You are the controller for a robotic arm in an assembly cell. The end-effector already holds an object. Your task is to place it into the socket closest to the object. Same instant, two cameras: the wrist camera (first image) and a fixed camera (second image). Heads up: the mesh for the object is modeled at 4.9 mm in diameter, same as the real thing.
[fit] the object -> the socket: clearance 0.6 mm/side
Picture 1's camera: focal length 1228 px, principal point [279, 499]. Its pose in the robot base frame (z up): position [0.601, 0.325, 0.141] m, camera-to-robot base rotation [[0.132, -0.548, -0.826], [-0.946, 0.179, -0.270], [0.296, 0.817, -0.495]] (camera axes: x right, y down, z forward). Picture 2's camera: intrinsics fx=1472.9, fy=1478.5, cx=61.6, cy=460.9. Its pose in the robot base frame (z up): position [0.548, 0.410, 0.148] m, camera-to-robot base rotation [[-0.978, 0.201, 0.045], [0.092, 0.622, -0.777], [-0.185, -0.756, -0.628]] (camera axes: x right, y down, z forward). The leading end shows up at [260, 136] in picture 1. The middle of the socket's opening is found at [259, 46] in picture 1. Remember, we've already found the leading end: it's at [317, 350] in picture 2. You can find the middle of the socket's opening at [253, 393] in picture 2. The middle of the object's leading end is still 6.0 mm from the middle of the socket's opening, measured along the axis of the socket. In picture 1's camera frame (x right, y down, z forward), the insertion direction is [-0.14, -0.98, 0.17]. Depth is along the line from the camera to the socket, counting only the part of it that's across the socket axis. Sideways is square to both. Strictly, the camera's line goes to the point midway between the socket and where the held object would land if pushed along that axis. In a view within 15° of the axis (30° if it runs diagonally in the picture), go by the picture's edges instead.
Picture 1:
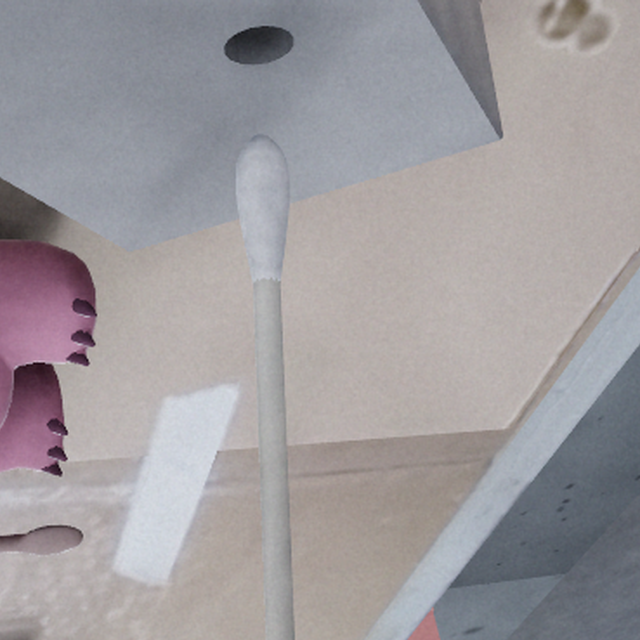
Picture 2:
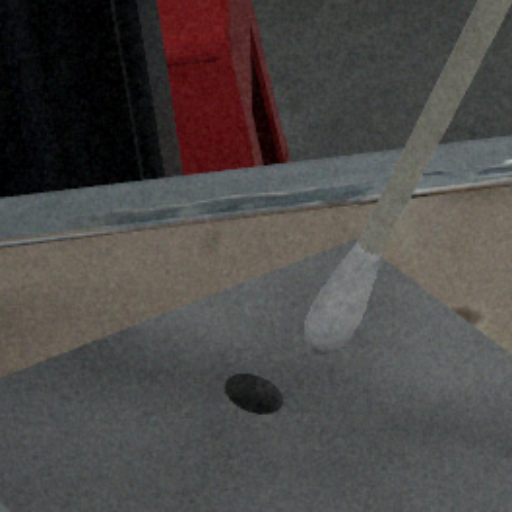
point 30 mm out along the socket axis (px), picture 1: [306, 375]
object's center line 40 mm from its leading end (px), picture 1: [278, 575]
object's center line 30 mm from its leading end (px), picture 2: [442, 103]
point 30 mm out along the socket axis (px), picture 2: [354, 138]
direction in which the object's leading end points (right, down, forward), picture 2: [-0.23, 0.64, 0.73]
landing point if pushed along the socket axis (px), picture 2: [297, 396]
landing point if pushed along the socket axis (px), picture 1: [252, 75]
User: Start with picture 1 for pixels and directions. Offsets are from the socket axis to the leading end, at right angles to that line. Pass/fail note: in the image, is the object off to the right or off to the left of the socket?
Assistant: Off to the left
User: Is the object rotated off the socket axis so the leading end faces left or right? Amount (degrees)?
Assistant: right, 5°
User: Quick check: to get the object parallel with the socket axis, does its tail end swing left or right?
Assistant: right
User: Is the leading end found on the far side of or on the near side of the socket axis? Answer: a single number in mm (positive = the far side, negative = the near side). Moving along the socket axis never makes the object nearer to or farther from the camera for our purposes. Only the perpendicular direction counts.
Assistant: 4.8
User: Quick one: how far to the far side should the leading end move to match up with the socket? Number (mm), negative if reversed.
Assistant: -4.8
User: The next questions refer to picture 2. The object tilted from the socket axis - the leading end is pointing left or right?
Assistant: left
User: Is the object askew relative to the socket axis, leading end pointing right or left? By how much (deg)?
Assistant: left, 3°
